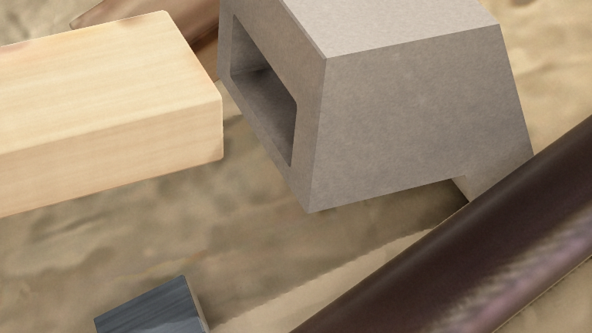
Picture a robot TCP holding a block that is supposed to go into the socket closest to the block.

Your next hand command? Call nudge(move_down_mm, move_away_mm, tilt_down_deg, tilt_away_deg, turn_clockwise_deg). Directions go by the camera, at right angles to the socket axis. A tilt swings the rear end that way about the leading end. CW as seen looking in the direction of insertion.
nudge(5.9, -0.5, -2, -2, 2)
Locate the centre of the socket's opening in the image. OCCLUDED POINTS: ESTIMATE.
(261, 89)
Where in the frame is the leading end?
(195, 82)
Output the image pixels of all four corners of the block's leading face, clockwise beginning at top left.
(166, 7), (223, 95), (225, 160), (170, 70)
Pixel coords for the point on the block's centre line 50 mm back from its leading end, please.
(28, 122)
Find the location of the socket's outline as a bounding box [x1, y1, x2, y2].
[229, 12, 297, 169]
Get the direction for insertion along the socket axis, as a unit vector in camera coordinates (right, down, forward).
[0.91, -0.21, 0.36]
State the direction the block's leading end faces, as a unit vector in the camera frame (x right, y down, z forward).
[0.91, -0.25, 0.32]
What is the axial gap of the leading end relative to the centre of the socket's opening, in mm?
20 mm
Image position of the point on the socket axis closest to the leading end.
(199, 101)
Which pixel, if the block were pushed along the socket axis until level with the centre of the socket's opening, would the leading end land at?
(256, 70)
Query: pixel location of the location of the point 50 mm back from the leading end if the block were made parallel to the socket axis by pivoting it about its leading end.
(27, 115)
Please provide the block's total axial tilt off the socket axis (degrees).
3.2°
